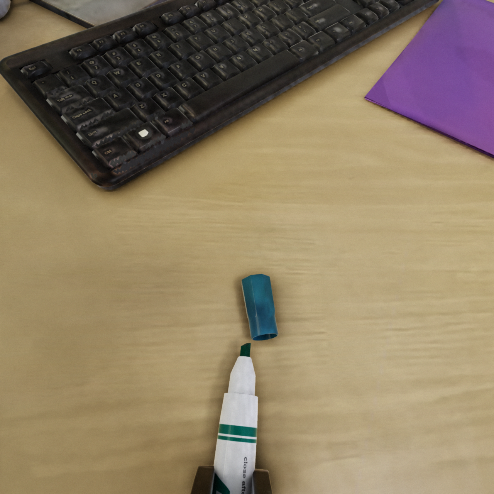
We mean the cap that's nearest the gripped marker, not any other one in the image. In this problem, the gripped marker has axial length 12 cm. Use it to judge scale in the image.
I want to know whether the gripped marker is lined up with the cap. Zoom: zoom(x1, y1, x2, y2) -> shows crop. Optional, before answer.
zoom(190, 270, 310, 390)
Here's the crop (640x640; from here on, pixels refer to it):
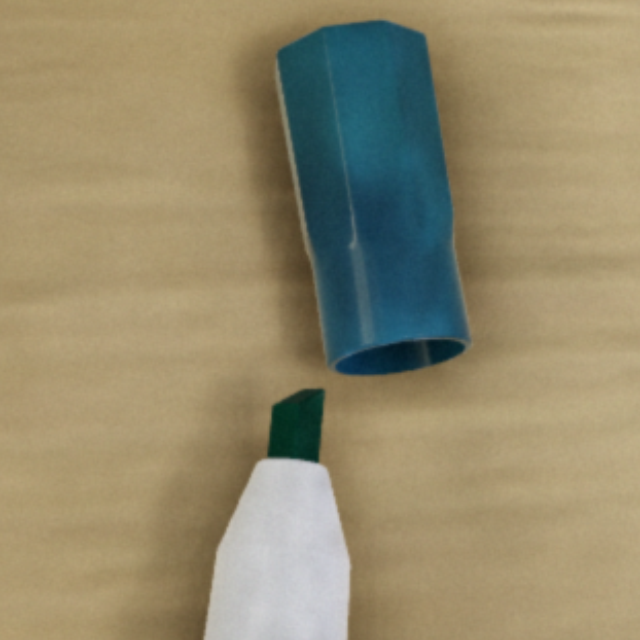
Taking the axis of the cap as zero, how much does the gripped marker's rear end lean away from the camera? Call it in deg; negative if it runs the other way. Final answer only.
-2
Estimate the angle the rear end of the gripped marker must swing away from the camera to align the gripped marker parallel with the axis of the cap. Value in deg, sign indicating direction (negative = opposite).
2
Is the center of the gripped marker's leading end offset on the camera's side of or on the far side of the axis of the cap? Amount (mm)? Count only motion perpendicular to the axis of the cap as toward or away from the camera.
6 mm to the camera's side
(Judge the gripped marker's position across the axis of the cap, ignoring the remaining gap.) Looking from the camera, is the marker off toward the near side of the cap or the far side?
Near side
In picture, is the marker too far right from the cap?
No
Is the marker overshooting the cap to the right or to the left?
left
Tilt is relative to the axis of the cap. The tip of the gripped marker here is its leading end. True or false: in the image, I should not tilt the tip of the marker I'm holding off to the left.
False
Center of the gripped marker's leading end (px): (305, 385)
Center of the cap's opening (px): (400, 357)
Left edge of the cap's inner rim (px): (334, 367)
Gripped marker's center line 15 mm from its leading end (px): (289, 553)
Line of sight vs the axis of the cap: 78 deg
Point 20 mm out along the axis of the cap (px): (436, 572)
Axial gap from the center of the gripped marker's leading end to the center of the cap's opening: 3 mm
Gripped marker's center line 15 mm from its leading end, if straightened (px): (328, 552)
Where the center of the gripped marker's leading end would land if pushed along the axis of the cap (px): (301, 358)
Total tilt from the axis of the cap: 14 deg
